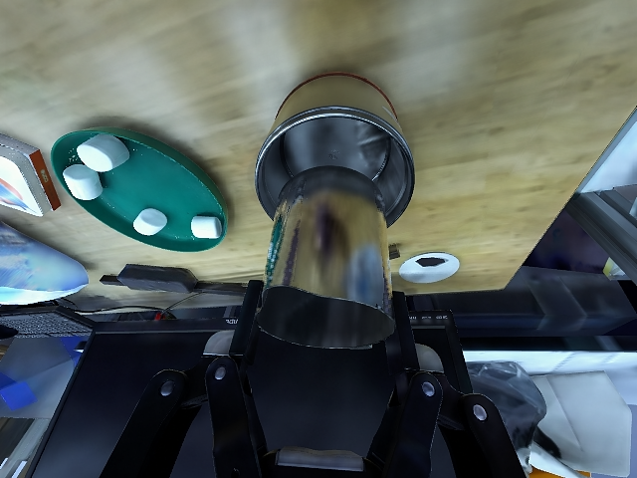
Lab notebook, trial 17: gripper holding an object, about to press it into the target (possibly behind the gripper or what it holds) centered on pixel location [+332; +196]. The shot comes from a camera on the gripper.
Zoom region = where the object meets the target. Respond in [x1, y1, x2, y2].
[140, 70, 500, 430]
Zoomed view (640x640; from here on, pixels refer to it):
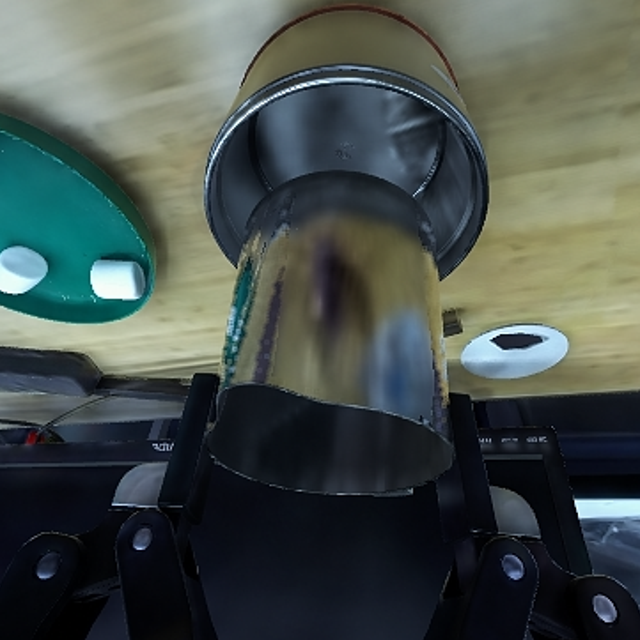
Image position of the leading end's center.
(337, 254)
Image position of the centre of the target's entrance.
(342, 225)
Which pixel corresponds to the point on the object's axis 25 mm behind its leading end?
(335, 298)
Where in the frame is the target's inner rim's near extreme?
(348, 83)
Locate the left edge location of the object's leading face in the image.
(244, 250)
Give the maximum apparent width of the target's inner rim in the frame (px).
275
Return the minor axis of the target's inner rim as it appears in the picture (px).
223
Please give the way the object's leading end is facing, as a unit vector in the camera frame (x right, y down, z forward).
[0.07, -0.75, 0.65]
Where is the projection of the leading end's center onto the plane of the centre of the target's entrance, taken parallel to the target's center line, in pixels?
(338, 245)
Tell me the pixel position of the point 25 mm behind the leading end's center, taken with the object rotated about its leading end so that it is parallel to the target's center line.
(335, 298)
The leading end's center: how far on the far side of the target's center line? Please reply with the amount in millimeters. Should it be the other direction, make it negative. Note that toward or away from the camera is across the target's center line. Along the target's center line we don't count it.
+10.9
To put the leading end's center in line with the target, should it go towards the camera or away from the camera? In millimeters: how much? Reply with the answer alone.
10.9 mm towards
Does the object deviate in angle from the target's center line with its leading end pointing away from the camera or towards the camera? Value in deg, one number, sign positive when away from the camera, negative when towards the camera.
+1
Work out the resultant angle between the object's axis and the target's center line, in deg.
1
